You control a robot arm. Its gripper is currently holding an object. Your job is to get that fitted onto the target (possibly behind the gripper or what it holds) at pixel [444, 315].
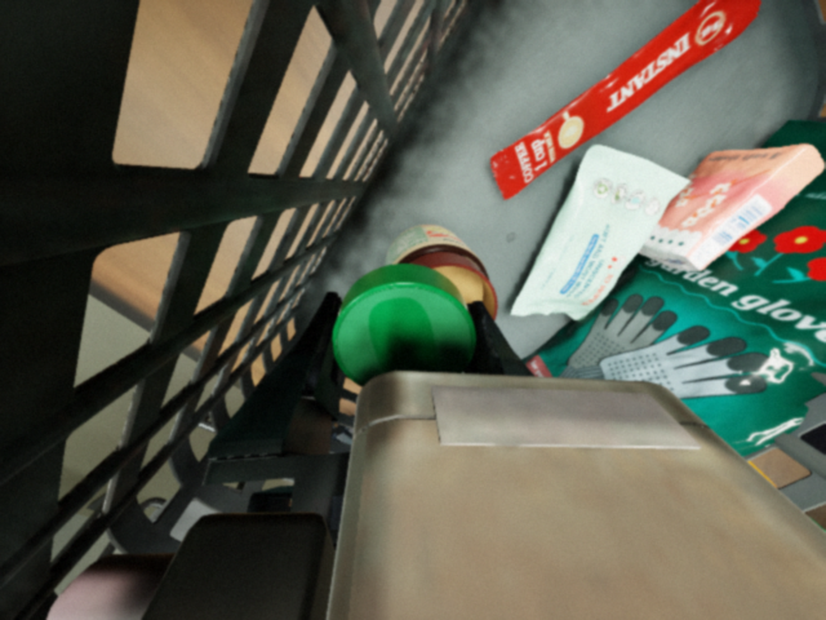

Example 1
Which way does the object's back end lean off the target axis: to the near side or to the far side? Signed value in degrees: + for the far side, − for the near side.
0
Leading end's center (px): [404, 323]
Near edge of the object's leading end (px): [387, 265]
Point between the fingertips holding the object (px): [404, 304]
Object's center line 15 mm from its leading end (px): [404, 341]
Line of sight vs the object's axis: 33°
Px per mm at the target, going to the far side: 1.6
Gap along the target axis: 0.0028 m
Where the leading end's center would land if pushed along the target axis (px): [404, 321]
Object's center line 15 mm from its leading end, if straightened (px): [405, 340]
